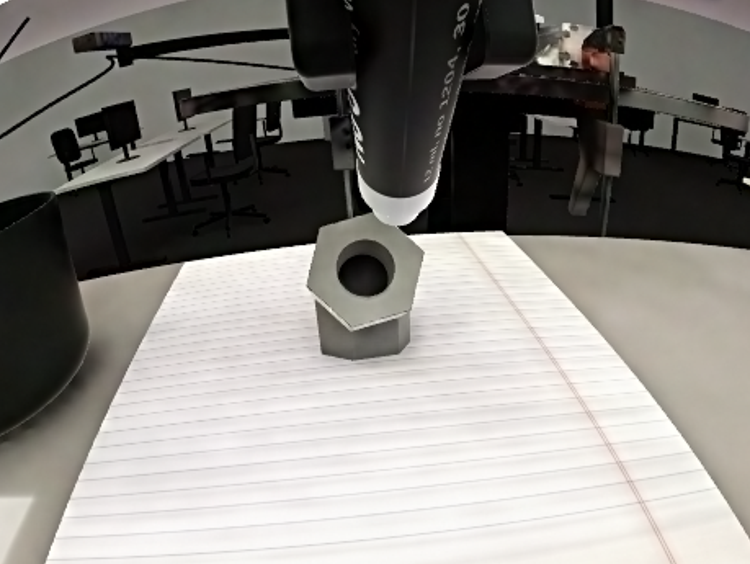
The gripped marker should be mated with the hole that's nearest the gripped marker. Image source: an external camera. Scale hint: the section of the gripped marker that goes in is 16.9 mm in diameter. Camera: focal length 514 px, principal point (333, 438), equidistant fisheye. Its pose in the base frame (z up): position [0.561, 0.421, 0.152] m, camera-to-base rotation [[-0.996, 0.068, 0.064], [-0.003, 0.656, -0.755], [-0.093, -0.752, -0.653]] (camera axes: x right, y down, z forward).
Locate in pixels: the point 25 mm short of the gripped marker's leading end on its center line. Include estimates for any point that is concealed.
(398, 159)
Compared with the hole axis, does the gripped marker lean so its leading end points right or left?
Right
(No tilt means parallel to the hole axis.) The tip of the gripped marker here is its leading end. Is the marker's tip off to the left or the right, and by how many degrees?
The right, 4°
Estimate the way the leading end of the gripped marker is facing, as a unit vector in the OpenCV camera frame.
[0.09, -0.08, 0.99]
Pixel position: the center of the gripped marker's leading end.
(395, 203)
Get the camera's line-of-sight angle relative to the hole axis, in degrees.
9
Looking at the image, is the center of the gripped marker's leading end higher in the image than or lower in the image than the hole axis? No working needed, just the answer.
Higher
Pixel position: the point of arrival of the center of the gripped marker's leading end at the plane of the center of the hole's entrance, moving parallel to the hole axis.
(385, 232)
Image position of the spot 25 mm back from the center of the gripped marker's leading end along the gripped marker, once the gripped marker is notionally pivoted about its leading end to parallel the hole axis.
(407, 170)
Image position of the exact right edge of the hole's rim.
(395, 268)
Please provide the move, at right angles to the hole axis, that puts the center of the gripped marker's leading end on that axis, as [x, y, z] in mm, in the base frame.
[7.1, 5.6, -9.2]
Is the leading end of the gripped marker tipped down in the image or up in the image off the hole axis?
Down
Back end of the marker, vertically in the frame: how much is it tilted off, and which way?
6°, up
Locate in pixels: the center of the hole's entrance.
(365, 267)
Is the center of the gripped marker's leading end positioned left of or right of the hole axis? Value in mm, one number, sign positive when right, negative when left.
+6.3
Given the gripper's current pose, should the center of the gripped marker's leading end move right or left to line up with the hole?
Left
